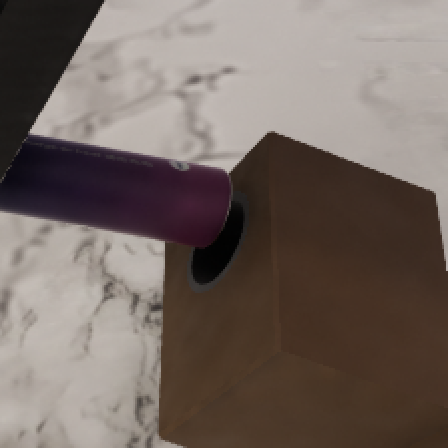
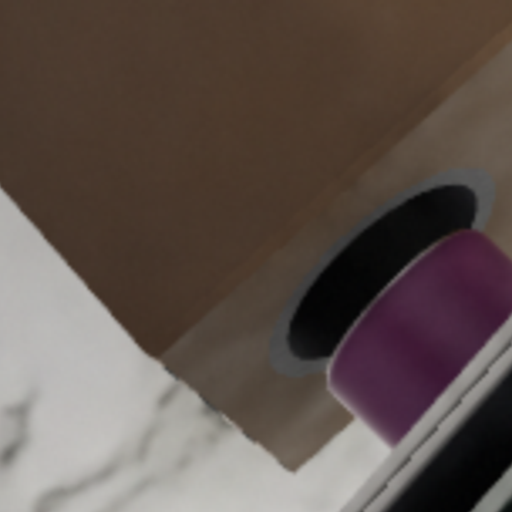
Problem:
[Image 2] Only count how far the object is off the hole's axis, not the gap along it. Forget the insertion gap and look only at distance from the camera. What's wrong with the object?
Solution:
Too close to the camera.
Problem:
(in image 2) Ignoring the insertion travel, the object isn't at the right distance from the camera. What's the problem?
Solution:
It's too close to the camera.
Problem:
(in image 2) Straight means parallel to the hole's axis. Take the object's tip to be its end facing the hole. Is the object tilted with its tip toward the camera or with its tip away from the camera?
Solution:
It's tilted 8° with its tip toward the camera.
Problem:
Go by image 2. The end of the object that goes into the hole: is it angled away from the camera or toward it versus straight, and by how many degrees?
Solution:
Toward the camera, 8°
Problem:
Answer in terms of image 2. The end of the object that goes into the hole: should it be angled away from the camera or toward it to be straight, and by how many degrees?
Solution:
Away from the camera, 8°
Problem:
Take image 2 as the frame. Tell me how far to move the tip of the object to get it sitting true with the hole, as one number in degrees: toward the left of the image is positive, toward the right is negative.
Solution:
-4°
